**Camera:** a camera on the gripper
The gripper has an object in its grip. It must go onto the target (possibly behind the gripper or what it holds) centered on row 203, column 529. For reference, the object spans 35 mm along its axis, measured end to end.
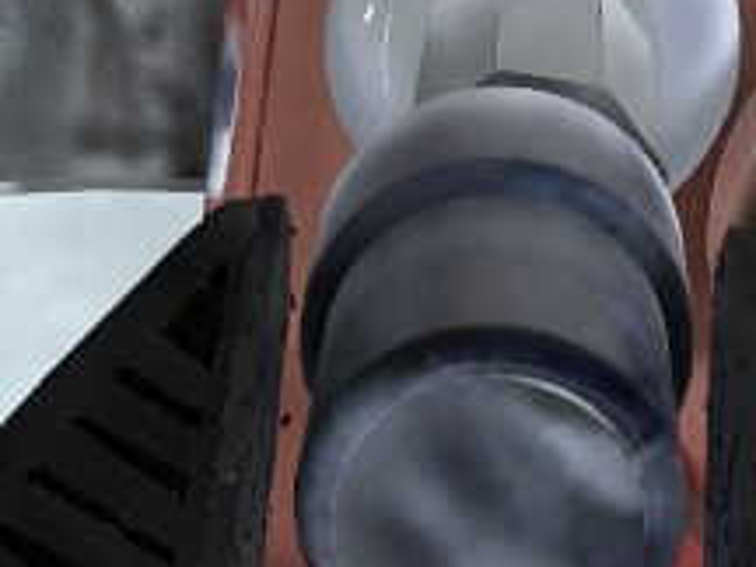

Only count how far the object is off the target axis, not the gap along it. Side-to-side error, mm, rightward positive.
-2 mm
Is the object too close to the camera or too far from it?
Too far
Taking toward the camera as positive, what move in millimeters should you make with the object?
3 mm
